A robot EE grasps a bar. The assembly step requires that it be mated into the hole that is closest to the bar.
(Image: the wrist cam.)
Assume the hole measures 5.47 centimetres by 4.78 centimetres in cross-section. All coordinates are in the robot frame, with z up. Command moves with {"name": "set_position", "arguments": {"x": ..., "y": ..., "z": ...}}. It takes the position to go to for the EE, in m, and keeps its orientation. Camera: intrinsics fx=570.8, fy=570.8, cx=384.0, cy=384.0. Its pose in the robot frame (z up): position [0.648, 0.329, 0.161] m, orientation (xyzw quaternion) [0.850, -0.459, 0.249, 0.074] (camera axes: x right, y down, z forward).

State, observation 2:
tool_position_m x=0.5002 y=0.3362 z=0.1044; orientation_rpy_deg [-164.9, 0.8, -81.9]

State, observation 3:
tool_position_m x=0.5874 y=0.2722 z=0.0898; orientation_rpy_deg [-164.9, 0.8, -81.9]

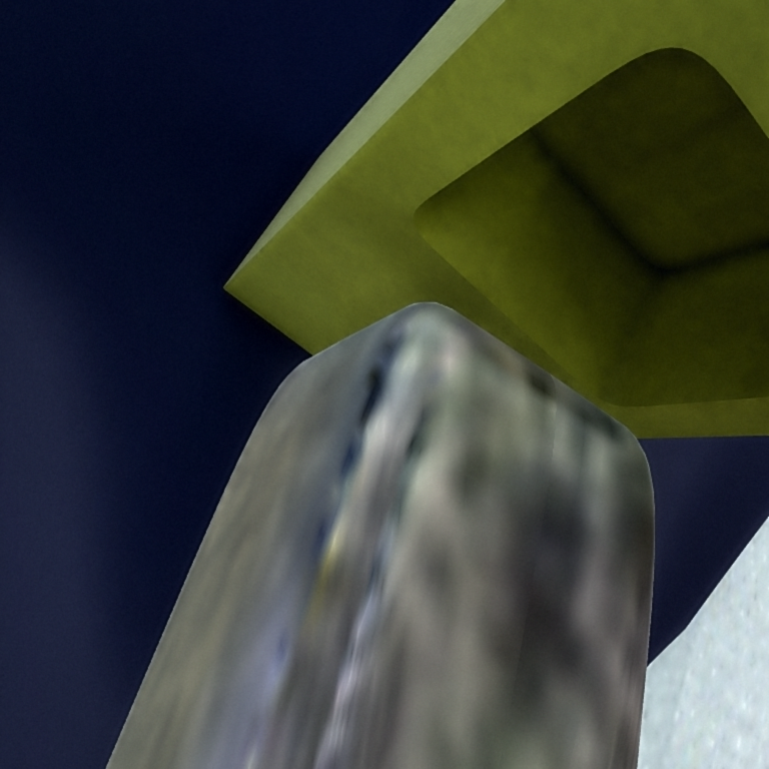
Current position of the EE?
x=0.5874 y=0.2722 z=0.0898
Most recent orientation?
[-164.9, 0.8, -81.9]
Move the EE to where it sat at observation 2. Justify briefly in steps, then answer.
Now at x=0.5874 y=0.2722 z=0.0898
Move by x=-0.0872 y=0.0640 z=0.0146
x: 0.5874 - 0.0872 = 0.5002
y: 0.2722 + 0.0640 = 0.3362
z: 0.0898 + 0.0146 = 0.1044
Answer: {"name": "set_position", "arguments": {"x": 0.5002, "y": 0.3362, "z": 0.1044}}
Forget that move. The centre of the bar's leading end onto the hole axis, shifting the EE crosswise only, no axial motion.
{"name": "set_position", "arguments": {"x": 0.5874, "y": 0.2687, "z": 0.1131}}
